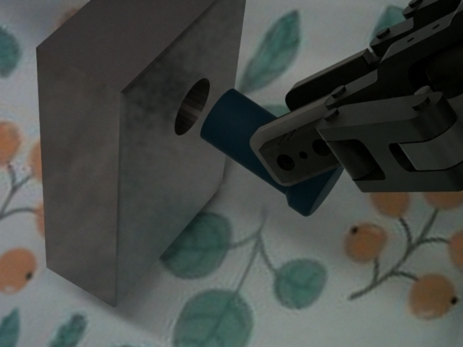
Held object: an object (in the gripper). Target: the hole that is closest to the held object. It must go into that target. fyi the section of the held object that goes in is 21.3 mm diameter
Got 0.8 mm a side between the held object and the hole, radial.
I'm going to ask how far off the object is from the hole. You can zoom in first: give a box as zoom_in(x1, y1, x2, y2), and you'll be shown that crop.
zoom_in(130, 20, 370, 260)
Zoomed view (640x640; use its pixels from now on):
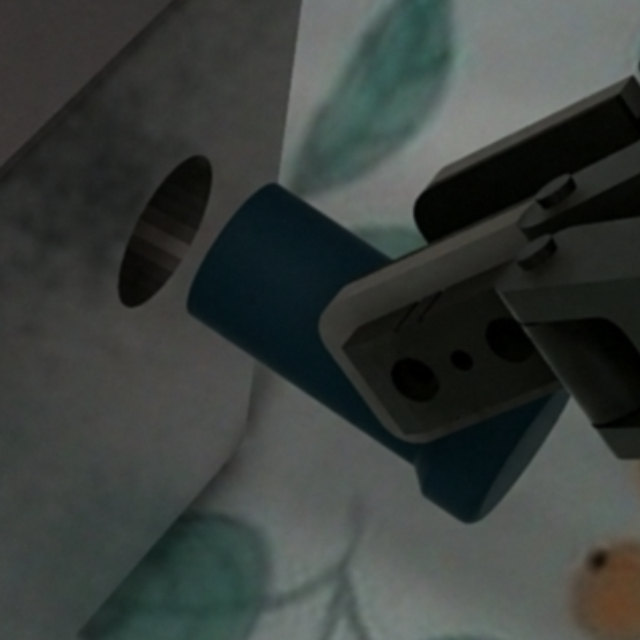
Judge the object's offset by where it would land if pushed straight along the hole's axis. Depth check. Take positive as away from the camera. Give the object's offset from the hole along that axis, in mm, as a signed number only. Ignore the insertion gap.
+2
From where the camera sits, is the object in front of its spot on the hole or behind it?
behind
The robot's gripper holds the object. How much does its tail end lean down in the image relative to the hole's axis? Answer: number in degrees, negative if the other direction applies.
6
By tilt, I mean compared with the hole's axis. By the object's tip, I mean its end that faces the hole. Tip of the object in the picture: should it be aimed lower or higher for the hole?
lower
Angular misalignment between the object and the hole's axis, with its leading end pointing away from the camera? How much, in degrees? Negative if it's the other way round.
-5
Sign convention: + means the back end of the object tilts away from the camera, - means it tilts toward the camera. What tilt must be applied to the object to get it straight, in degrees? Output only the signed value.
-5
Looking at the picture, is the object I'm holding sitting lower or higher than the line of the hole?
higher
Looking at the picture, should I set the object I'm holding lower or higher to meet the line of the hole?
lower
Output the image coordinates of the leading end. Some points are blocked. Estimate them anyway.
(231, 247)
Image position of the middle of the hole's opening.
(165, 231)
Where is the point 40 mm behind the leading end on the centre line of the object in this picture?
(475, 410)
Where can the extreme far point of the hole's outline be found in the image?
(191, 244)
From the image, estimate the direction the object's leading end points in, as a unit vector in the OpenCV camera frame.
[-0.81, -0.55, 0.20]
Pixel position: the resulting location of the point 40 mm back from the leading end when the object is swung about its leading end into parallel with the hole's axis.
(487, 381)
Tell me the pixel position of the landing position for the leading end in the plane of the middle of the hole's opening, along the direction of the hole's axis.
(176, 219)
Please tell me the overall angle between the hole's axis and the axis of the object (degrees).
8 deg
